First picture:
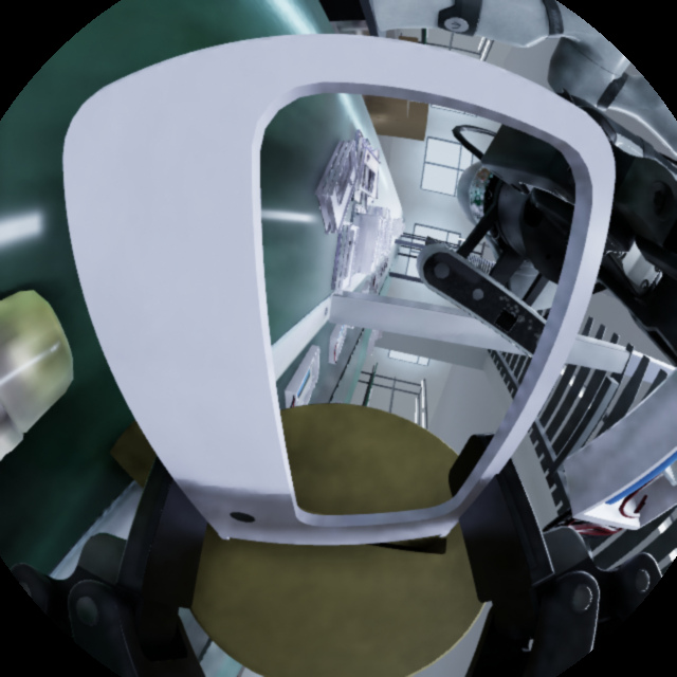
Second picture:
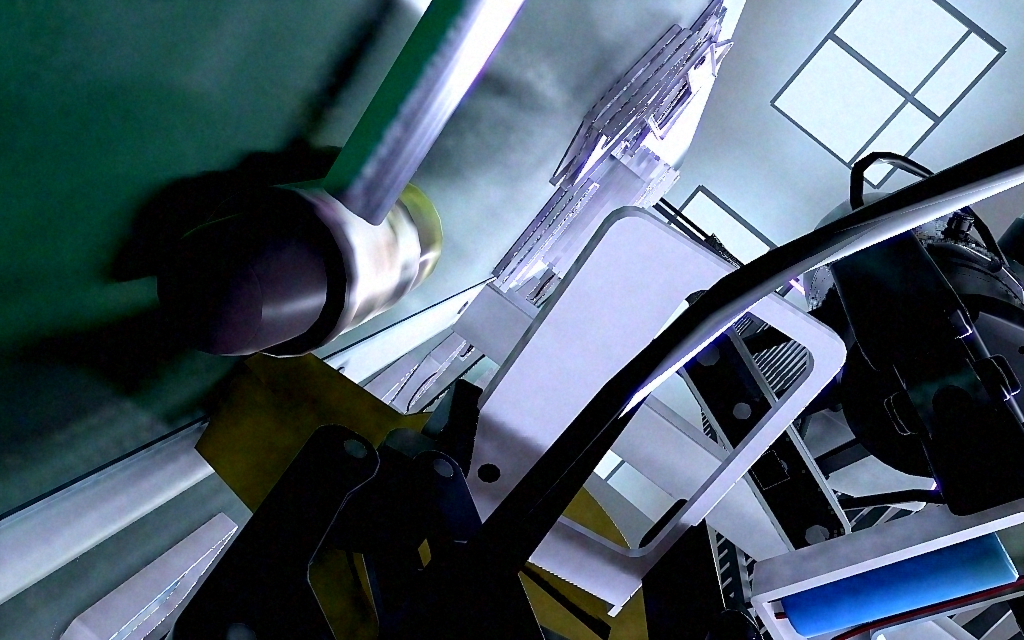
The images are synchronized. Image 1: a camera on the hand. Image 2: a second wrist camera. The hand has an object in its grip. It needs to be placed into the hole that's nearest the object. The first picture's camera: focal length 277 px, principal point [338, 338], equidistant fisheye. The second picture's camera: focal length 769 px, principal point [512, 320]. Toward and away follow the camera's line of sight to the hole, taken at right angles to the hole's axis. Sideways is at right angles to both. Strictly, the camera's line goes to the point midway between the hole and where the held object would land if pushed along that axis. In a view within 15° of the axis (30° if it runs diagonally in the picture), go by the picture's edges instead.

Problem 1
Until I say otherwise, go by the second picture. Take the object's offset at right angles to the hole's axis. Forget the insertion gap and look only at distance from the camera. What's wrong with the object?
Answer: Too close to the camera.

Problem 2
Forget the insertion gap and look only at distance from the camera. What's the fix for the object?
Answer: Move it away from the camera.

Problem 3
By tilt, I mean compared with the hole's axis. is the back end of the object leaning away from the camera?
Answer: yes

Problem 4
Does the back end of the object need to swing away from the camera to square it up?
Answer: No

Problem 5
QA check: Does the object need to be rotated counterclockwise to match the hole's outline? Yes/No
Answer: No

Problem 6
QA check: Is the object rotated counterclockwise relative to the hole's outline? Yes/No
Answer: Yes

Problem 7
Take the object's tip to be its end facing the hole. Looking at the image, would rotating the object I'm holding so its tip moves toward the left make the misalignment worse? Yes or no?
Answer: No

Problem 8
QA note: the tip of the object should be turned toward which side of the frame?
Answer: Left
